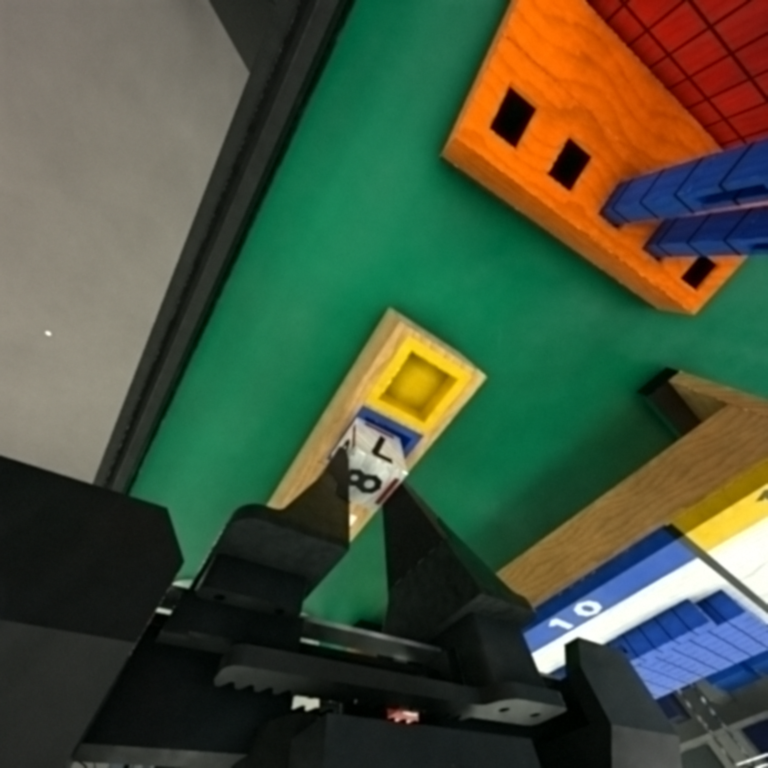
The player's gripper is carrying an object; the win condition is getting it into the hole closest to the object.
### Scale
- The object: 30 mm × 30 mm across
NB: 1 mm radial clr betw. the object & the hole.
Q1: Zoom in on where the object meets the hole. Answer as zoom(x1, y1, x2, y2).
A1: zoom(270, 370, 450, 550)
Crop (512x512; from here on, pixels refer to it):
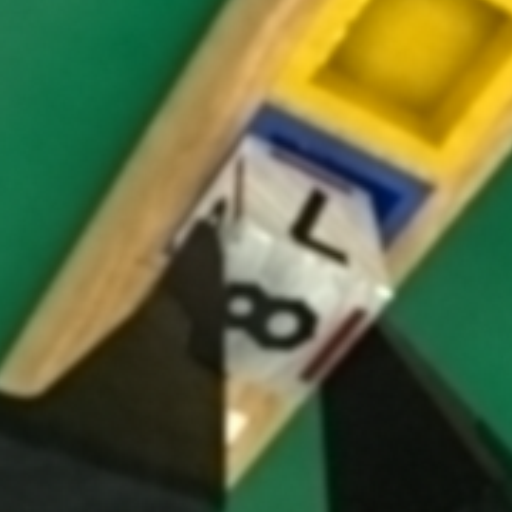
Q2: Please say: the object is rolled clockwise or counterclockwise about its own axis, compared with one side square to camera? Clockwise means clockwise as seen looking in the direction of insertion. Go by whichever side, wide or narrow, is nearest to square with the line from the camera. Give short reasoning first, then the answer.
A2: Across its leading end, its midline runs from [210, 186] to [330, 243]
Square to the camera, that would run from [201, 219] to [342, 212]
So it's rolled about 33° clockwise
Answer: Clockwise
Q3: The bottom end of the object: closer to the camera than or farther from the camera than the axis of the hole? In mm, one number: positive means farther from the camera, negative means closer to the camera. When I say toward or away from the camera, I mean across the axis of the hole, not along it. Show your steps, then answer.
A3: Leading end at [272, 215], hole at [299, 219]
Gap along the axis ≈ 1.0 mm
Pushed straight in, it lands at [272, 212]
Its miss has a component of 9.4 px closer to the camera
Scale that way ≈ 3.75 px/mm
Offset = 9.4 / 3.75 = 2.5 mm
Answer: -2.5
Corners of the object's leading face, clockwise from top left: [248, 132], [369, 194], [294, 290], [175, 237]
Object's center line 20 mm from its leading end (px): [274, 281]
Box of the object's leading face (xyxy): [175, 132, 369, 290]
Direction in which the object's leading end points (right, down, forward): [-0.08, -0.40, 0.91]
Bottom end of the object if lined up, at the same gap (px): [299, 222]
